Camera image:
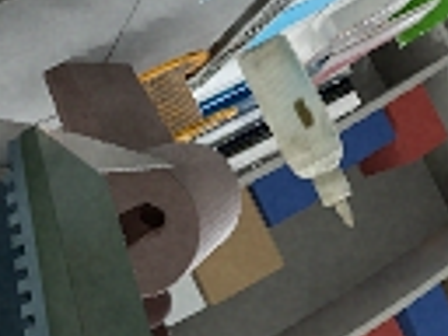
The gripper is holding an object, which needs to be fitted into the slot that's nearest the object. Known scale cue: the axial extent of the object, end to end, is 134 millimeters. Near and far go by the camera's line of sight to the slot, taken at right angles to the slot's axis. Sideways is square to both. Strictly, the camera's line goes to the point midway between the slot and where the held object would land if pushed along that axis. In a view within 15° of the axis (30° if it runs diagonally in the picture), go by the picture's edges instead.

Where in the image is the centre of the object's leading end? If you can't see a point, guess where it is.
(140, 177)
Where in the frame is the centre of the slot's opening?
(128, 229)
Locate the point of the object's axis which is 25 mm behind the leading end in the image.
(106, 171)
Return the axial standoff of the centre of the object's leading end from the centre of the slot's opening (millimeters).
4.3 mm
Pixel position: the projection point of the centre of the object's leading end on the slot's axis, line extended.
(123, 232)
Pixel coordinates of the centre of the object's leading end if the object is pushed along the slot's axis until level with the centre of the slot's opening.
(145, 175)
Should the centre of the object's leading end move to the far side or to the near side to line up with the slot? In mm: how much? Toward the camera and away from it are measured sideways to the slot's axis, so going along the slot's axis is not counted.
far side, 11.2 mm
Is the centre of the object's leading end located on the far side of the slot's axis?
no
